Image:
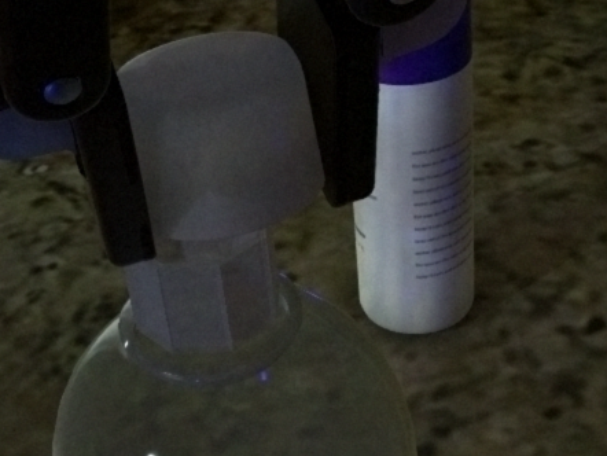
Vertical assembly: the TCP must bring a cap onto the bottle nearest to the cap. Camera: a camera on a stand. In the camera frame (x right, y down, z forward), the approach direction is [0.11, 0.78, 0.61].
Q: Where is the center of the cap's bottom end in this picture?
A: (227, 191)
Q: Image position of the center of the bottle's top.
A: (194, 222)
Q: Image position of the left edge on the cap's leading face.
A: (129, 212)
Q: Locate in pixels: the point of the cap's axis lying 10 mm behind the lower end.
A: (214, 127)
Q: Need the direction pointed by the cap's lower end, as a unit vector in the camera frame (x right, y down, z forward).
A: [0.17, 0.86, 0.49]
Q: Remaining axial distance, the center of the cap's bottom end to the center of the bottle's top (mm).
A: 5.6 mm
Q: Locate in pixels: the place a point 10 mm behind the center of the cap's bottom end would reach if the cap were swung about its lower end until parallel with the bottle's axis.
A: (218, 131)
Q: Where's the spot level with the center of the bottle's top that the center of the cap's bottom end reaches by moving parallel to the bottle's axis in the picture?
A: (232, 224)
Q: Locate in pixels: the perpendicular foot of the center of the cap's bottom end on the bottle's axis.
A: (188, 190)
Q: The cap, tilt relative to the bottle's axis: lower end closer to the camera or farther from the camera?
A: closer
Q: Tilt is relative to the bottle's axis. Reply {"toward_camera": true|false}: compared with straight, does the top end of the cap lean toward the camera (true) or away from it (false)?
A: {"toward_camera": false}
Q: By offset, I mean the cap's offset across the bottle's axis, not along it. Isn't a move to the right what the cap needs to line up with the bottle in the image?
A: No
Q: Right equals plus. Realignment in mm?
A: -5.4 mm
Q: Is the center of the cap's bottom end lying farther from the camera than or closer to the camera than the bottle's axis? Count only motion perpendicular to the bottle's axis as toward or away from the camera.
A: closer
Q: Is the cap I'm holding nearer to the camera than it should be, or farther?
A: It's nearer than it should be.
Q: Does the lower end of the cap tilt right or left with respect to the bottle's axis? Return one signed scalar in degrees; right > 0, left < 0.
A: 3
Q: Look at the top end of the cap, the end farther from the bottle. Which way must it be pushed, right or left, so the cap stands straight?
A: Right
